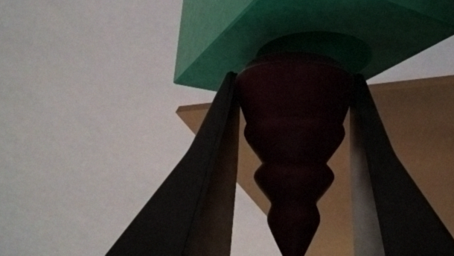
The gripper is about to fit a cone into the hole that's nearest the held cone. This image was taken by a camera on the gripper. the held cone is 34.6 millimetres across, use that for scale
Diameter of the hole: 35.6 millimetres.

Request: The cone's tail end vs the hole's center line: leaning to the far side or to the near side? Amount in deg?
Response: far side, 4°

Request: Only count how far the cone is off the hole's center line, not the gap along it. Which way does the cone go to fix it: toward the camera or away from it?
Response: Away from the camera, 4 mm.

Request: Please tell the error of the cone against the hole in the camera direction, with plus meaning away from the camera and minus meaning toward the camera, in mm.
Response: -4 mm

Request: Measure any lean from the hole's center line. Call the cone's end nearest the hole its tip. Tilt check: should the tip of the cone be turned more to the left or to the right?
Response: left

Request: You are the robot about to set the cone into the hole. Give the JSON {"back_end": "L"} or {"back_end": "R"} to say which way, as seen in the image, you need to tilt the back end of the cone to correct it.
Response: {"back_end": "R"}

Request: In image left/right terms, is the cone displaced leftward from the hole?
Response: Yes

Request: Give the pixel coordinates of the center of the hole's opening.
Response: (314, 59)

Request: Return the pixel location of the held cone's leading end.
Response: (295, 66)

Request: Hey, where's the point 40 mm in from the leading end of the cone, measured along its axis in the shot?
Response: (293, 213)

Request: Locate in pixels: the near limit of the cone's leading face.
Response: (293, 47)

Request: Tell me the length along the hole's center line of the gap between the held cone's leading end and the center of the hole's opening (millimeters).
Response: 4 mm

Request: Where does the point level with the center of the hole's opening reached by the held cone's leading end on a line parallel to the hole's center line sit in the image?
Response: (295, 54)
